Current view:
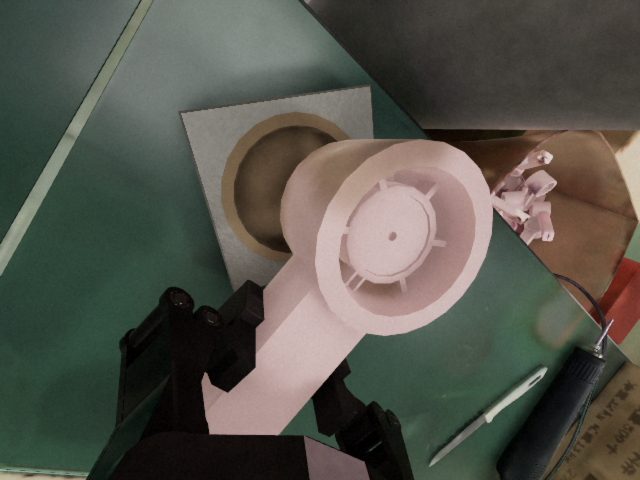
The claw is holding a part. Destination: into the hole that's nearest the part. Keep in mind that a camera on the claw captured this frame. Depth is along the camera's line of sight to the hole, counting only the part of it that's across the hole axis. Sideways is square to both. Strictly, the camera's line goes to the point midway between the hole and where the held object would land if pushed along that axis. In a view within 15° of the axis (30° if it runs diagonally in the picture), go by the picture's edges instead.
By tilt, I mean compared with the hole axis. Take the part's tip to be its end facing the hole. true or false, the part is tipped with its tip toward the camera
false

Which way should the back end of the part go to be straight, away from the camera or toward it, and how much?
Away from the camera, 3.2 degrees.

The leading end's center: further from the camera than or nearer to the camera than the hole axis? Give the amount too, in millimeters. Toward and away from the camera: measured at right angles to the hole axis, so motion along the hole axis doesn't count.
further, 11.9 mm

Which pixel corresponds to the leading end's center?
(347, 211)

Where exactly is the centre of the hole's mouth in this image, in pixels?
(299, 193)

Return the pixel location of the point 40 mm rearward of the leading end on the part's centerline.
(397, 239)

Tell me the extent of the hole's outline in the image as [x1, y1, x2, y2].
[233, 124, 356, 253]

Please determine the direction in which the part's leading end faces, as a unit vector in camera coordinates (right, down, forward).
[-0.32, -0.30, 0.90]

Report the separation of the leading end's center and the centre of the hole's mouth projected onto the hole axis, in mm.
30.0 mm

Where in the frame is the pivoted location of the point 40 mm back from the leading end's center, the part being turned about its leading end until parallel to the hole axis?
(402, 241)

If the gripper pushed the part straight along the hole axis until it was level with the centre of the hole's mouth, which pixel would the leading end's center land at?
(321, 197)

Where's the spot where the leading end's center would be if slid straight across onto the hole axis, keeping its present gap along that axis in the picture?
(321, 207)
